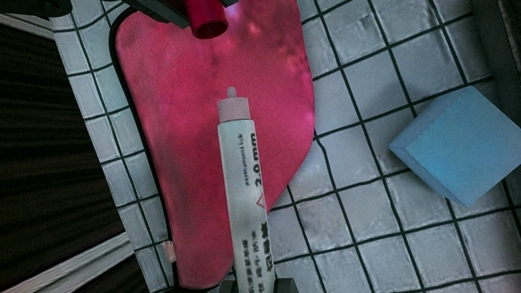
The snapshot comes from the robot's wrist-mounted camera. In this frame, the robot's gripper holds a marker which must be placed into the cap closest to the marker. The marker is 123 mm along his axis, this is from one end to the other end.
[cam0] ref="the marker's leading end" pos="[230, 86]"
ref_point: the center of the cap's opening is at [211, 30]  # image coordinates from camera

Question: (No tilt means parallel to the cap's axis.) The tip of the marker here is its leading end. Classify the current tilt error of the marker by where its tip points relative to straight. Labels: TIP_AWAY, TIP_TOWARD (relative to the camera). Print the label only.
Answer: TIP_AWAY
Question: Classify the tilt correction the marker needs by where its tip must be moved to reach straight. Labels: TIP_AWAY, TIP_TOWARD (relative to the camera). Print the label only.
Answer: TIP_TOWARD
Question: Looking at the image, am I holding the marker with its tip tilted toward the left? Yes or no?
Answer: No
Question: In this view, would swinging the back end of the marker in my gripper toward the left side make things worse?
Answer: Yes
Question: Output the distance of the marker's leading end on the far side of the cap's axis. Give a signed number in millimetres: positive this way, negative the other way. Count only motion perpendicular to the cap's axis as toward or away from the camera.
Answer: -4
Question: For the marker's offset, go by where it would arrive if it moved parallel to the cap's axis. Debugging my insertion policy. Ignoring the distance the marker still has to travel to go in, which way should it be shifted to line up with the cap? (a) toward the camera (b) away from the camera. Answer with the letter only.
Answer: b
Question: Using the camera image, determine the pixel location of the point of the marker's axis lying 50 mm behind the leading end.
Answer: [246, 207]
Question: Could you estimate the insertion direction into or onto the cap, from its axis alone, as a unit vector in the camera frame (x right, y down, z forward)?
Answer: [-0.31, -0.95, 0.01]
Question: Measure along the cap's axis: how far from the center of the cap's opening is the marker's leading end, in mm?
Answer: 27 mm
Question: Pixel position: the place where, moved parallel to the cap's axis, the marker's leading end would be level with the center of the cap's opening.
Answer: [210, 25]
